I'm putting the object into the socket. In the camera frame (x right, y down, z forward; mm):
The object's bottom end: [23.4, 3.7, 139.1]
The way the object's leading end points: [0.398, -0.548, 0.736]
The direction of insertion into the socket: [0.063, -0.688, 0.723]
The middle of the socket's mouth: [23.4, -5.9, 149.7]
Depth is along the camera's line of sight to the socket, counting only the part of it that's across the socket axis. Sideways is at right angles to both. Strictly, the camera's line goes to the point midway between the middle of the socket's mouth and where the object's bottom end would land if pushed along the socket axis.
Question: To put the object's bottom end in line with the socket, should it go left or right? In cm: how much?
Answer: 0.1 cm left

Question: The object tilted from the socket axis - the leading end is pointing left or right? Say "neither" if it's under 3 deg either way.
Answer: right

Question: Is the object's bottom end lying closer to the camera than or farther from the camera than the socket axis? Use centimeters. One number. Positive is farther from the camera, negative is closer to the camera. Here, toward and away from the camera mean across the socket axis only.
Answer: 0.0

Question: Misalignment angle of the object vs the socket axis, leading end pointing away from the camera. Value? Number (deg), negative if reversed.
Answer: +10
